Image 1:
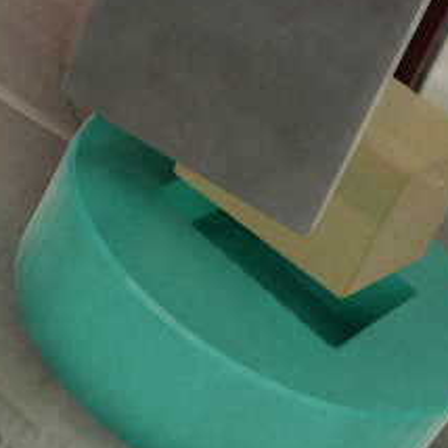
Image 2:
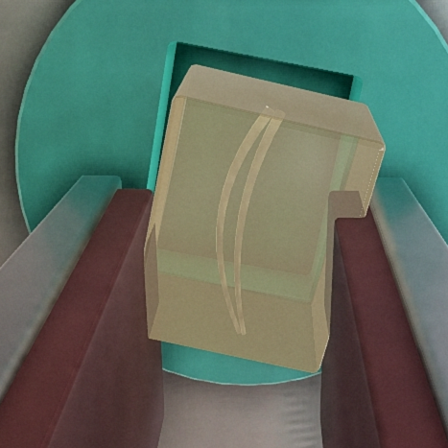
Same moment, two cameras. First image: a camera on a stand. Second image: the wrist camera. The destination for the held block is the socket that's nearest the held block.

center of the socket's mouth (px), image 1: (291, 243)
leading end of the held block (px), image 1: (300, 217)
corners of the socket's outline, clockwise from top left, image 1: (151, 190), (253, 150), (418, 293), (334, 349)
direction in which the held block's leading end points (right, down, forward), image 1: [-0.44, 0.73, 0.52]
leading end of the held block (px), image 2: (255, 190)
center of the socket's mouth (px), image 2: (244, 177)
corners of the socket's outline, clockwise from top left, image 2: (168, 39), (364, 77), (314, 301), (134, 269)
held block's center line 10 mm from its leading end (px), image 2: (252, 227)
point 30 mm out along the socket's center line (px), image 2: (233, 269)
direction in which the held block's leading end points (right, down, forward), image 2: [0.03, -0.40, 0.91]
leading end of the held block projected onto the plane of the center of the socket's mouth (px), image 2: (255, 182)
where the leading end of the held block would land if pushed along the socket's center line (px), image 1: (283, 244)
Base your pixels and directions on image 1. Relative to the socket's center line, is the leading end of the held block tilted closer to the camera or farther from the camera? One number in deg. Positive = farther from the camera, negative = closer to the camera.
-1
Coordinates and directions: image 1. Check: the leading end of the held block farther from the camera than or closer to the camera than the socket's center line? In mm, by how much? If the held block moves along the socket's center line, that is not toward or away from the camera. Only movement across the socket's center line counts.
1.0 mm closer
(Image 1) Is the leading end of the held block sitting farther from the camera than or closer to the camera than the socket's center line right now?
closer
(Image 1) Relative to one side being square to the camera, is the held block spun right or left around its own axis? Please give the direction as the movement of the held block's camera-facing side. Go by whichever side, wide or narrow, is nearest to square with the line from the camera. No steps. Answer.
left
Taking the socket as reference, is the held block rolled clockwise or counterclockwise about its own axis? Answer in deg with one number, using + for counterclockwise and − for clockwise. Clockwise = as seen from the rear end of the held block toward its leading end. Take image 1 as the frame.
-2
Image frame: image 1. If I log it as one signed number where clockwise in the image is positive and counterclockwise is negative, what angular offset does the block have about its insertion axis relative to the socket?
2°
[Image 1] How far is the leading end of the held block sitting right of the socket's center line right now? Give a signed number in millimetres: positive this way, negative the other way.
-0.7
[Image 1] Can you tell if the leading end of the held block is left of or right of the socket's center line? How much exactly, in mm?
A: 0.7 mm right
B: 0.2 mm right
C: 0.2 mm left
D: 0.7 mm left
D
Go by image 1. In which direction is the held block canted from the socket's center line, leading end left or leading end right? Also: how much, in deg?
6 degrees right
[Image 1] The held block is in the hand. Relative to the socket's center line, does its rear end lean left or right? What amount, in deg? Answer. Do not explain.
6 degrees left
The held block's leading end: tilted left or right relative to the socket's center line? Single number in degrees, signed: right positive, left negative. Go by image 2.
1
